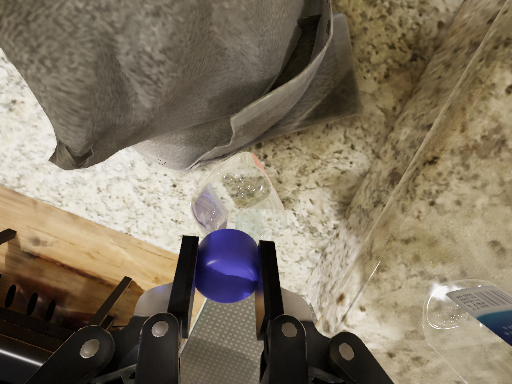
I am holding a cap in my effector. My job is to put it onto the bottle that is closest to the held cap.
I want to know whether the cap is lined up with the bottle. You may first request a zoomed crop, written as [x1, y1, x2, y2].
[180, 210, 280, 310]
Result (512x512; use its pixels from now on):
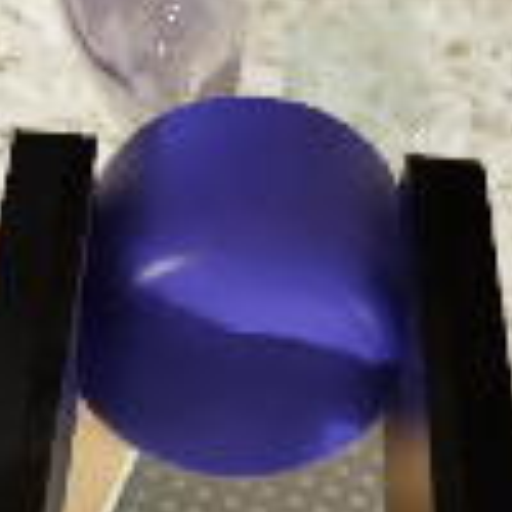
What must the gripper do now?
Tilt the cap's back end 13.3° toward the viewer, pivoting on its leading end. Move the cap 4.3 mm to the right and 2.4 mm toward the viewer. Then guide it straight on.
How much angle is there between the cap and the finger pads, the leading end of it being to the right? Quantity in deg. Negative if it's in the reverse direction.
+1.6
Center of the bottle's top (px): (295, 153)
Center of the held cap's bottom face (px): (248, 224)
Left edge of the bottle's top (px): (175, 146)
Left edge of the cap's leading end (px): (89, 217)
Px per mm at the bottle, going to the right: 9.3
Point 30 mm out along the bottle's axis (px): (290, 294)
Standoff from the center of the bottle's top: 12.4 mm
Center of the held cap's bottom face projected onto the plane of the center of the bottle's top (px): (254, 172)
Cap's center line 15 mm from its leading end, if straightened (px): (240, 301)
